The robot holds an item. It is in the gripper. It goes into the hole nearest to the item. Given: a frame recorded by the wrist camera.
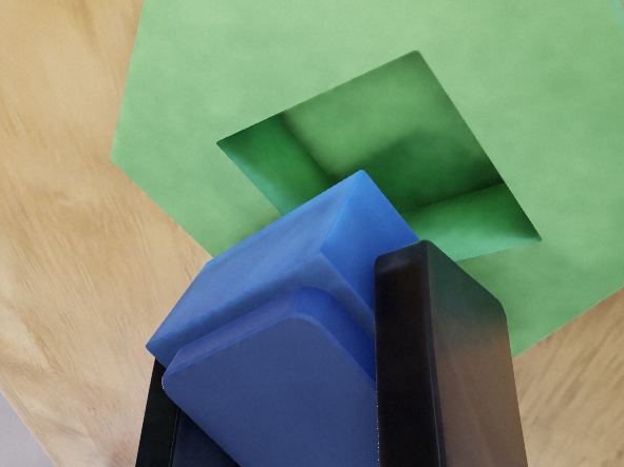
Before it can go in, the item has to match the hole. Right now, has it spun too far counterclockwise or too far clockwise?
counterclockwise
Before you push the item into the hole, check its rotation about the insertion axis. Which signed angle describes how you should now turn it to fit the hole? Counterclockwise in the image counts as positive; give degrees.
-7°
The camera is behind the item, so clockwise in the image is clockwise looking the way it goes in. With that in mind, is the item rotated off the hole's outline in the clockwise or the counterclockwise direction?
It's rotated off in the counterclockwise direction.
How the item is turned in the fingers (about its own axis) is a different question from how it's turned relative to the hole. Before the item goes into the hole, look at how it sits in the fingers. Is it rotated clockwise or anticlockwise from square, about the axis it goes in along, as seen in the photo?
It's rotated anticlockwise from square.
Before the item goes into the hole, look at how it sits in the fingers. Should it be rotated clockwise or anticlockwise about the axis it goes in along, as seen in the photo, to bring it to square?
It should be rotated clockwise.
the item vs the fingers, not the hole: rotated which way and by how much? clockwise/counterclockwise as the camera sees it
counterclockwise, 7°
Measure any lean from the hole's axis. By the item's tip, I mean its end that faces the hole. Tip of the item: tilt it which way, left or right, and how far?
3° to the left
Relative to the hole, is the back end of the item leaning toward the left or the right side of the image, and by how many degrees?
Toward the left side, 3 degrees
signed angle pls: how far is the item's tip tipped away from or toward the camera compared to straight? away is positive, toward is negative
+13°
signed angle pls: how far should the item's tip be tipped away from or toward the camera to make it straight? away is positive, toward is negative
-13°
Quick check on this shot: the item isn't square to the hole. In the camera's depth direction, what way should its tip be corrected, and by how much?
Toward the camera, 13°
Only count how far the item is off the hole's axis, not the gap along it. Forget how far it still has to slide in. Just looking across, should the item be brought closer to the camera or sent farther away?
closer
